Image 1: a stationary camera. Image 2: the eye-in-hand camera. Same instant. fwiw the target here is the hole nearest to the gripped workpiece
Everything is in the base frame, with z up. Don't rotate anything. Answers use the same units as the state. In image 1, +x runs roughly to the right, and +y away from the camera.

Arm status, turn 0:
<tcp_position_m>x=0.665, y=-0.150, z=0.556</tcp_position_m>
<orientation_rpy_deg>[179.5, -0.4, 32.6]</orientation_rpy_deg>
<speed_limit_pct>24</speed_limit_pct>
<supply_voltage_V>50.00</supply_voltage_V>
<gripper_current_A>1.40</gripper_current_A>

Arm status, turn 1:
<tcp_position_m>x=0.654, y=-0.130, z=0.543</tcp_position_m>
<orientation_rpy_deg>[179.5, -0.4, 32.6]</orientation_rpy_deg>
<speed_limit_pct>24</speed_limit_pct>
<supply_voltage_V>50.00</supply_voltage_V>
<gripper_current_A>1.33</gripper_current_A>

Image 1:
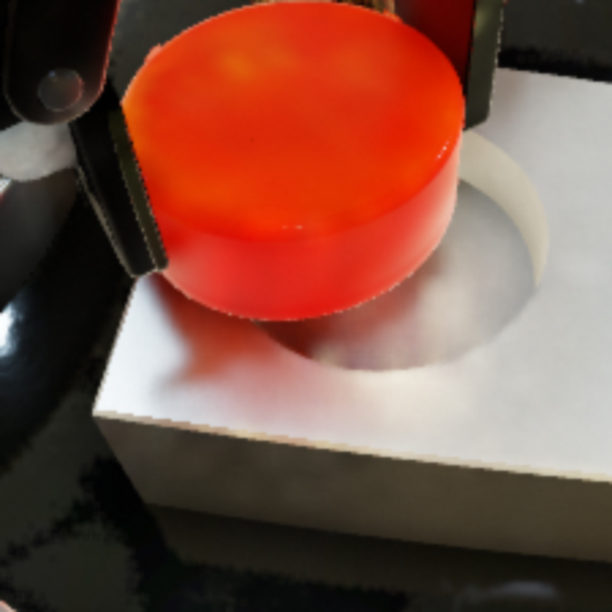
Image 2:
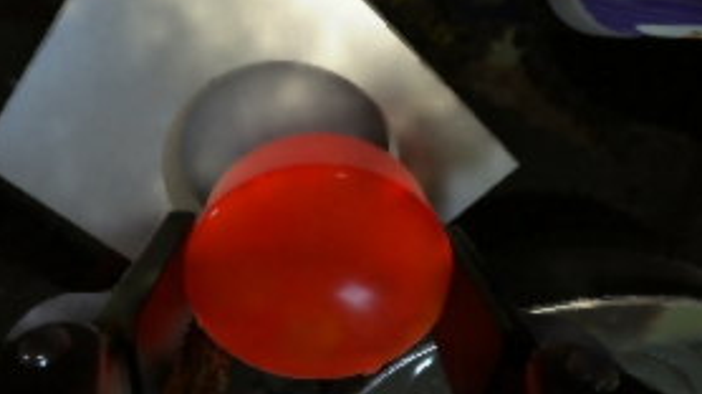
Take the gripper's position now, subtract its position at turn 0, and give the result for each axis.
x=-0.011, y=0.020, z=-0.013
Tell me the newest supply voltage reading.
50.00 V
